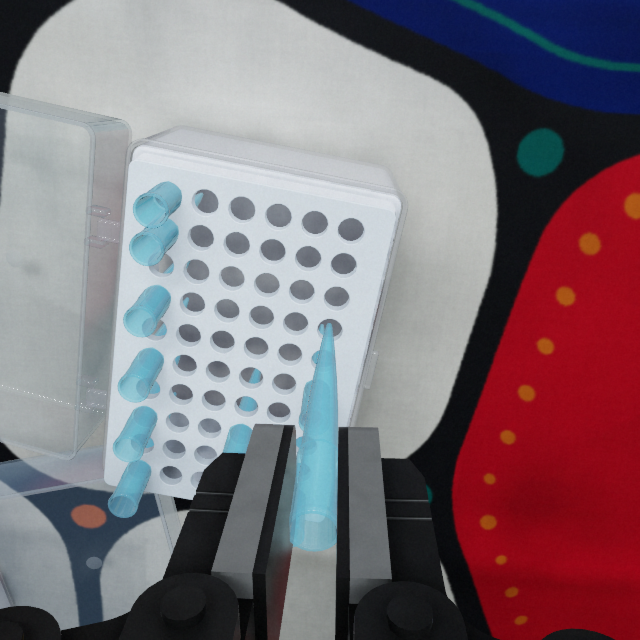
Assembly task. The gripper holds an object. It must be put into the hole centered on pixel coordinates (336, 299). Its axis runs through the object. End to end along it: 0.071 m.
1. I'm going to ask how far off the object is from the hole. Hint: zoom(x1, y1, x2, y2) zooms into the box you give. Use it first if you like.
zoom(230, 200, 430, 400)
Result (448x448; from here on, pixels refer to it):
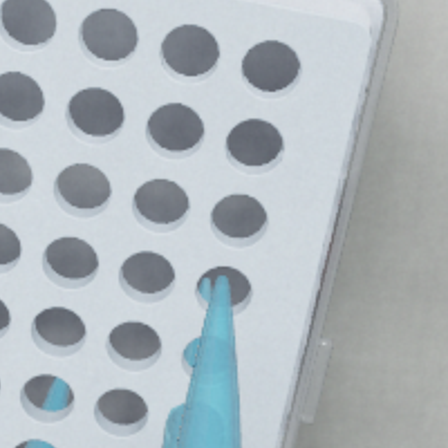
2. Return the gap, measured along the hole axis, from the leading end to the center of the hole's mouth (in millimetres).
29.4
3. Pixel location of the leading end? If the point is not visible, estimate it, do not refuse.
(222, 281)
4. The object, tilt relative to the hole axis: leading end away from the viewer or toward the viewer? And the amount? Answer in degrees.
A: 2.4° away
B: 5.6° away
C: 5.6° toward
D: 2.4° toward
C
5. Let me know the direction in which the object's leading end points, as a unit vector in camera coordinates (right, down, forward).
[0.05, -0.47, 0.88]
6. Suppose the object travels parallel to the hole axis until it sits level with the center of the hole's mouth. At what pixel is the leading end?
(227, 195)
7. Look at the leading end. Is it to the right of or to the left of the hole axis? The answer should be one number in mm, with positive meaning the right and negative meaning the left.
-1.6
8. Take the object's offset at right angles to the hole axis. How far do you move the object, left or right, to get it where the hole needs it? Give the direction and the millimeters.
1.6 mm right
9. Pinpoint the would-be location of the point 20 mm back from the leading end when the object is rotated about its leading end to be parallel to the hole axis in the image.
(217, 357)
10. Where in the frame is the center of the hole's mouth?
(238, 222)
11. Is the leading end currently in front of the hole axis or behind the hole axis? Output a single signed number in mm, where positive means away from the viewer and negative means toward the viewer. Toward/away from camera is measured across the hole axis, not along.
-3.7
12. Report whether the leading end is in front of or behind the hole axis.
in front
